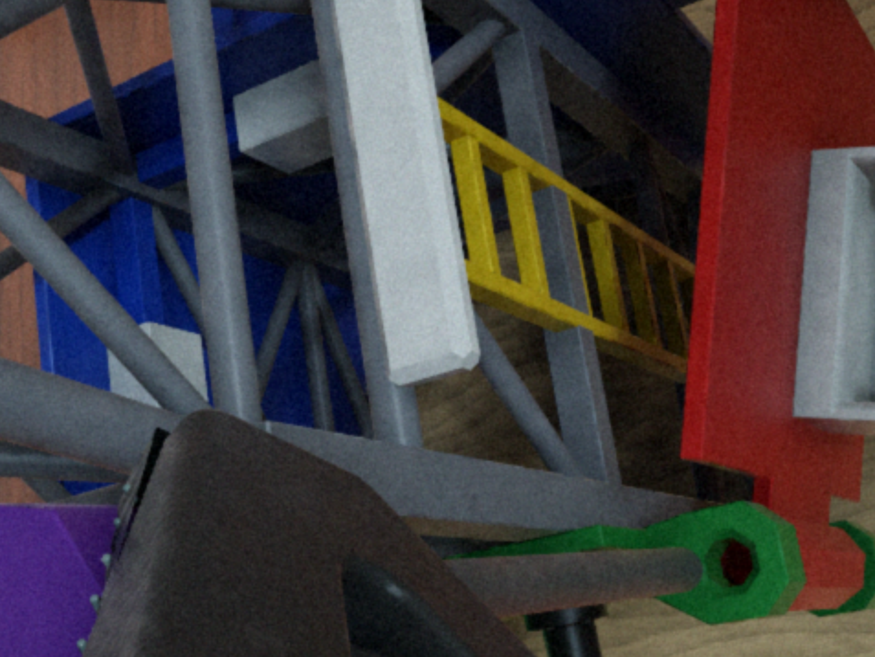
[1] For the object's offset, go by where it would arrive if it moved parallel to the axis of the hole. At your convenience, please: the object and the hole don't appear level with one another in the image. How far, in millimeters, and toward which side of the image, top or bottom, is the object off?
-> Toward the bottom, 1 mm
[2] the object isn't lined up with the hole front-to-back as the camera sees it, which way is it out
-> back, away from the camera
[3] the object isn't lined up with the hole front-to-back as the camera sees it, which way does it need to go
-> forward, toward the camera
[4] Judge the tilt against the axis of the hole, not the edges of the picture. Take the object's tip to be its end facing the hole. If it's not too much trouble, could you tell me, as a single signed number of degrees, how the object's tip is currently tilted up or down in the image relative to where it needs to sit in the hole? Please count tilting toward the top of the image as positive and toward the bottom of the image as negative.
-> +3°
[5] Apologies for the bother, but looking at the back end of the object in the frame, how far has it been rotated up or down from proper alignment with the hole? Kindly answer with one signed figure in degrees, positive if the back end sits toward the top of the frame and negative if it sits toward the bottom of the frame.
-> -3°
